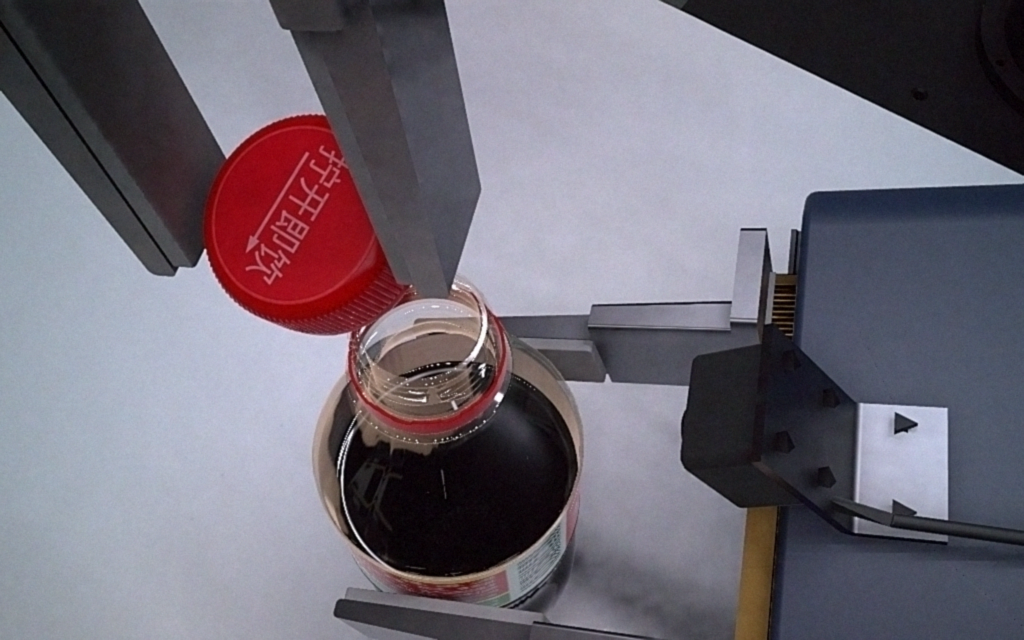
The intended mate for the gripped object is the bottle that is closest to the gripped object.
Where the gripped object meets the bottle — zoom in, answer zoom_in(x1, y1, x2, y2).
zoom_in(180, 80, 600, 500)
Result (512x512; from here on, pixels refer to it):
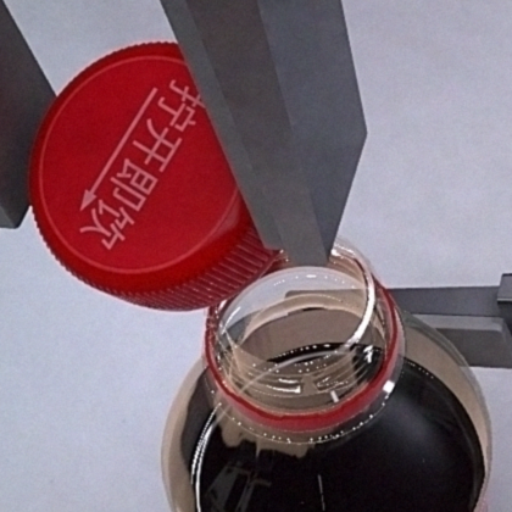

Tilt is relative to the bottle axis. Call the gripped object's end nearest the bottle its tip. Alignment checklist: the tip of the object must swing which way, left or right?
left

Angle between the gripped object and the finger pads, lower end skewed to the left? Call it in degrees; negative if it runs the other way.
0

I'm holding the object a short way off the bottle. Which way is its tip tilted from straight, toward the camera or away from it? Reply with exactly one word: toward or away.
away

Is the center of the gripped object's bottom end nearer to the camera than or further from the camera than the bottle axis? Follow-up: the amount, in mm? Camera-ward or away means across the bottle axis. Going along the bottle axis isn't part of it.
2 mm nearer

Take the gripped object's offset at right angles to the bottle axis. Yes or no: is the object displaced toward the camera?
Yes
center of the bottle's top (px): x=292, y=296
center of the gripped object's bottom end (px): x=186, y=190
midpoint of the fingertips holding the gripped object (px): x=163, y=183
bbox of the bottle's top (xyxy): [209, 224, 377, 372]
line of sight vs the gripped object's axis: 28 degrees
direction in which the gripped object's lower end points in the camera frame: [0.25, 0.16, 0.96]
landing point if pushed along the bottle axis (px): x=232, y=325
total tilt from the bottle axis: 23 degrees
